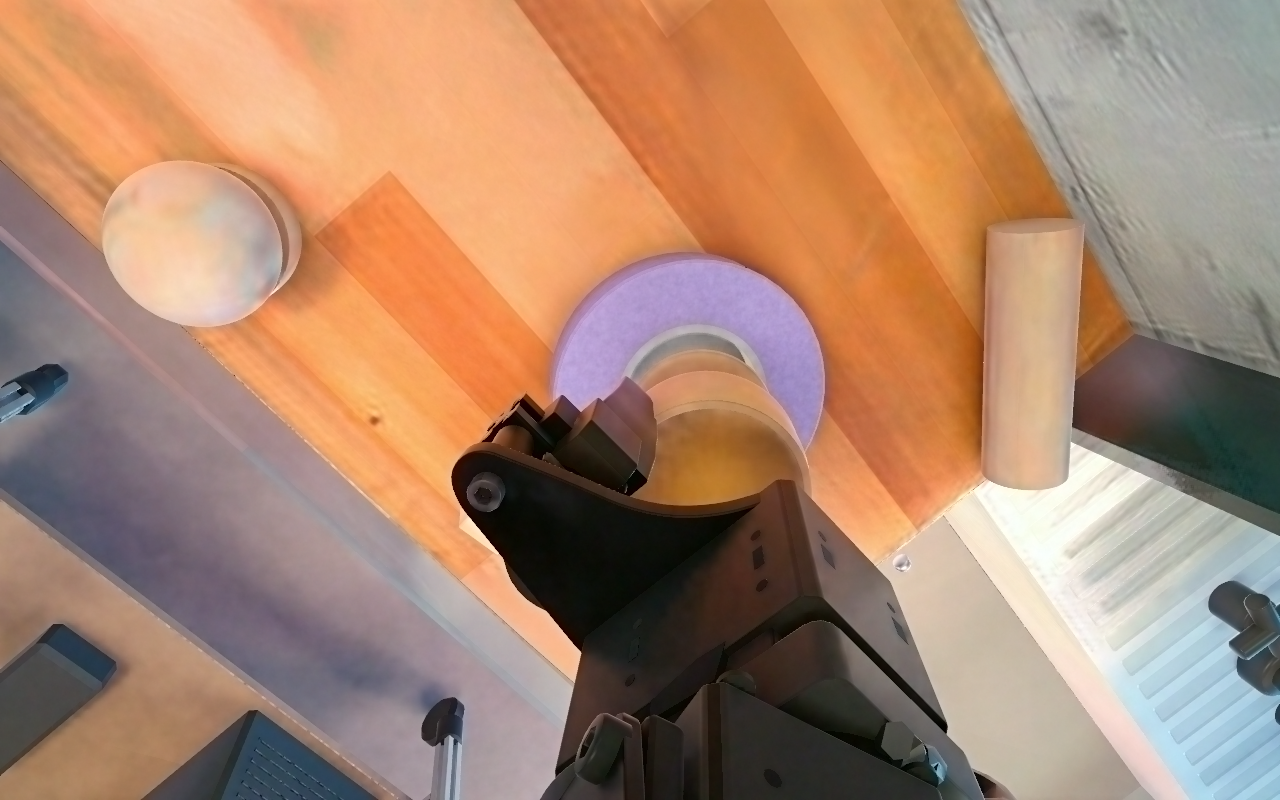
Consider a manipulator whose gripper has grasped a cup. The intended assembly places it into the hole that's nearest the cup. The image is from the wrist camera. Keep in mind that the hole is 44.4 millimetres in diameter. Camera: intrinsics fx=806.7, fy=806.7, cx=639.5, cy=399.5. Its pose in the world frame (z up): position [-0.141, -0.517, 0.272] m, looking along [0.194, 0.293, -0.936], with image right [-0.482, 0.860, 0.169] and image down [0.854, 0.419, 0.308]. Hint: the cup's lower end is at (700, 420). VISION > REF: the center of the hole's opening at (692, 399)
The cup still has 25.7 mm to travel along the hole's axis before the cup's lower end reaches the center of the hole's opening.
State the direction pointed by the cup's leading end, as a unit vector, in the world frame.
[-0.08, 0.19, -0.98]

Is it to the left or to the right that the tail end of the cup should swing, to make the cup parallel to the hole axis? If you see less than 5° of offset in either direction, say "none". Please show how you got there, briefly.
Leading end at (700, 420)
50 mm back along its center line: (708, 488)
If it were straight, that would be at (751, 491)
The difference has a component of 41.7 px to the left
At about 4.16 px/mm, that's 41.7 / 4.16 = 10.0 mm
Its tail end leans asin(10.0 / 50) = 12° that way, so its leading end points to the right
So: right

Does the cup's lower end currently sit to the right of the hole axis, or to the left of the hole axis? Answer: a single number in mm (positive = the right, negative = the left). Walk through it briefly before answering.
Leading end at (700, 420), hole at (692, 399)
Gap along the axis ≈ 25.7 mm
Pushed straight in, it lands at (681, 393)
Its miss has a component of 11.9 px to the left
Scale that way ≈ 3.03 px/mm
Offset = 11.9 / 3.03 = 3.9 mm
So: -3.9

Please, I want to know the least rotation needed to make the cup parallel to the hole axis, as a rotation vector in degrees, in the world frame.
[-11, -5, 0]

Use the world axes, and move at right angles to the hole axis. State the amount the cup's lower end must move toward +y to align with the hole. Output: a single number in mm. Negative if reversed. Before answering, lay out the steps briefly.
Move to the right ≈ 3.9 mm, along [-0.49, 0.87, 0.00]
Move toward the bottom of the picture ≈ 2.2 mm, along [0.87, 0.49, 0.00]
y: 3.9 × 0.87 + 2.2 × 0.49 = 4.5 mm
So: 4.5

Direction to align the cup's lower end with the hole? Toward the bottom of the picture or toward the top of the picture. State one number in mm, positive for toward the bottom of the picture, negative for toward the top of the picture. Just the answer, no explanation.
2.2

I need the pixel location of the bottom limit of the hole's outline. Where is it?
(691, 463)

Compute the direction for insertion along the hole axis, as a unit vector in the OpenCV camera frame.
[-0.17, -0.31, 0.94]

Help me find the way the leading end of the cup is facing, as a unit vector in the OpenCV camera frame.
[0.03, -0.29, 0.96]

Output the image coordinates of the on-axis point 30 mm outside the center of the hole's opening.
(716, 431)

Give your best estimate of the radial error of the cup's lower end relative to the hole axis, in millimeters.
4.5 mm
